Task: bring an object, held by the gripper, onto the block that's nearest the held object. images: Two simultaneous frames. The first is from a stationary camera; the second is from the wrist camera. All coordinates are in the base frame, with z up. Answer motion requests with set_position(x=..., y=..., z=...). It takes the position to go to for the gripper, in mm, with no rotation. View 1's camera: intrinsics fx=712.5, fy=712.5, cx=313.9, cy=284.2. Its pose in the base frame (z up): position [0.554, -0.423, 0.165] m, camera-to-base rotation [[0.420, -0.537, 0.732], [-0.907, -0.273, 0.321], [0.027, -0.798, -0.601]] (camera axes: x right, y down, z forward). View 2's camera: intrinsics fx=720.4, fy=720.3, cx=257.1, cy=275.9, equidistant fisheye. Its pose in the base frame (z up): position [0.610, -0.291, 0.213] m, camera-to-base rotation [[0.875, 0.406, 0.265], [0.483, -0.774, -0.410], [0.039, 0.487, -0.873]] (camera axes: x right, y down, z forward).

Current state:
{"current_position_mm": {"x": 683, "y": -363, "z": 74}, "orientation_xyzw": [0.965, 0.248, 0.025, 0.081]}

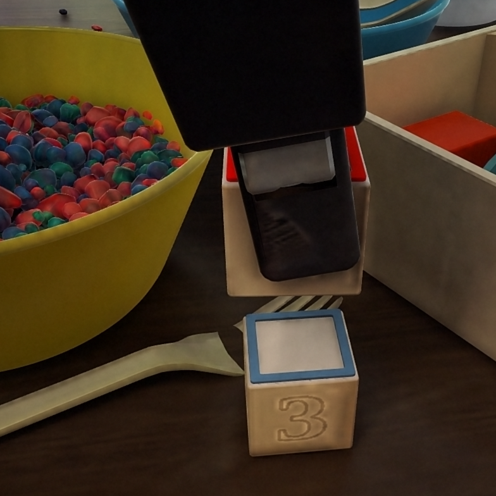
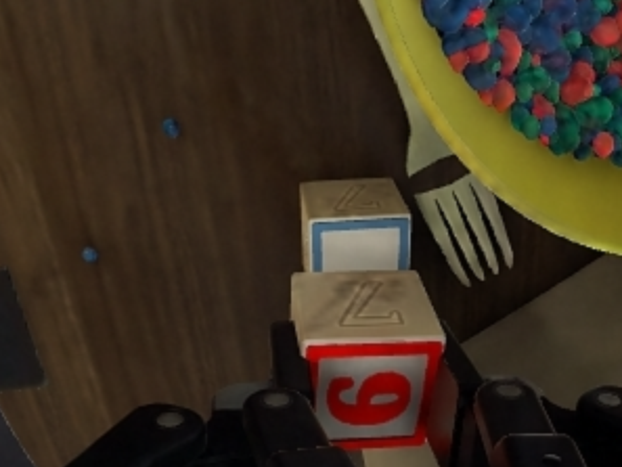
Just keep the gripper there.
set_position(x=683, y=-363, z=74)
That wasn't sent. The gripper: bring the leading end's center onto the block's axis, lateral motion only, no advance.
set_position(x=692, y=-361, z=74)
